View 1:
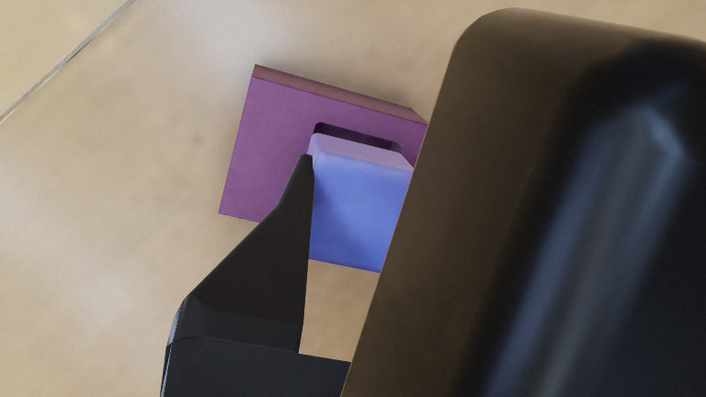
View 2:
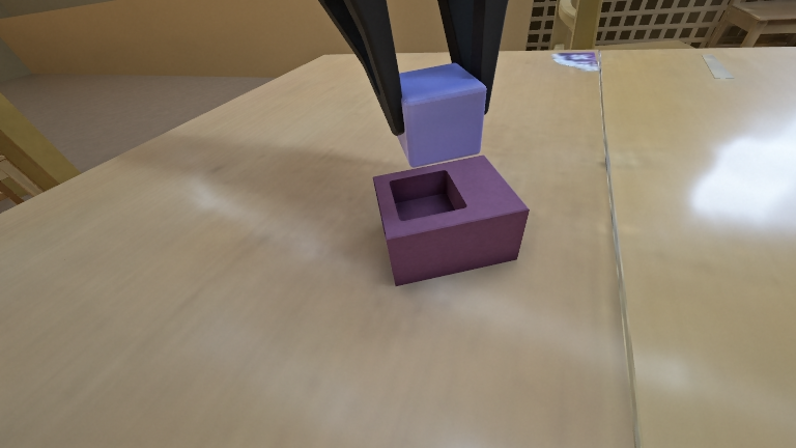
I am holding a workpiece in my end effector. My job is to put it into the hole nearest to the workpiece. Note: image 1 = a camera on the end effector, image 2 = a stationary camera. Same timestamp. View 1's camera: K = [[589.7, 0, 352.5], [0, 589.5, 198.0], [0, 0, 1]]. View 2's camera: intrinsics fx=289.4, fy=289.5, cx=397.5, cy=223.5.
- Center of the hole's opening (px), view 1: (347,177)
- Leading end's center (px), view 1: (345,188)
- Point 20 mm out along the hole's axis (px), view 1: (353,195)
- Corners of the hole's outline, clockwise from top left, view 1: (316,120), (403,144), (375,230), (291,210)
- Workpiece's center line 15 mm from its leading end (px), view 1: (351,203)
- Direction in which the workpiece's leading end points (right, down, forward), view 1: [-0.13, -0.30, 0.94]
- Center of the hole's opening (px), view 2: (425,193)
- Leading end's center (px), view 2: (435,144)
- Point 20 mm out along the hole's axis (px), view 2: (422,157)
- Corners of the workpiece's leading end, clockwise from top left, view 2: (395,135), (455,123), (481,155), (410,170)
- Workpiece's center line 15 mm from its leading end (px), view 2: (434,109)
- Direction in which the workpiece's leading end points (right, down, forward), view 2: [0.11, 0.71, 0.69]
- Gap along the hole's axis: 27.2 mm
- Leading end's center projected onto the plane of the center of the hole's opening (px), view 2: (436,195)
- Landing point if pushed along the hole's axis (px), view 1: (336,164)
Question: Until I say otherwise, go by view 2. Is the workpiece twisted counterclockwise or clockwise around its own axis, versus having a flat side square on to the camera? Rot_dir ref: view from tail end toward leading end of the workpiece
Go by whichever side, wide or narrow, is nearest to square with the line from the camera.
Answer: Counterclockwise
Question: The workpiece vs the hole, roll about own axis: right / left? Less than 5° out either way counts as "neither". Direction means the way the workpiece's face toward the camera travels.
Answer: neither
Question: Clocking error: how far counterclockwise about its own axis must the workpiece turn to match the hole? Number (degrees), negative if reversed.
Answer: -1
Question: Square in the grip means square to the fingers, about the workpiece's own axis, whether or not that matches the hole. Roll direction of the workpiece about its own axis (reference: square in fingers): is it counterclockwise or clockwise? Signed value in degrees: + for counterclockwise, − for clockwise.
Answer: 0
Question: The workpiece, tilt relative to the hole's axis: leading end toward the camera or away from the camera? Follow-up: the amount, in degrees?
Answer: Away, 1°
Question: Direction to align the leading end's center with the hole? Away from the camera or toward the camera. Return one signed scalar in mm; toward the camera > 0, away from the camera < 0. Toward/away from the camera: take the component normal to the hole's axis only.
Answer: -2.5
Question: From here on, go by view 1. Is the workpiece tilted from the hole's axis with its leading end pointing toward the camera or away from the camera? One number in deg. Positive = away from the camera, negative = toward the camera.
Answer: 1
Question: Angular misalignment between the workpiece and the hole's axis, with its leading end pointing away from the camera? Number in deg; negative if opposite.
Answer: 1
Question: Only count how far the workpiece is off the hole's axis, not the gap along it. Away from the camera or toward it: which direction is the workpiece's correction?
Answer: Away from the camera.
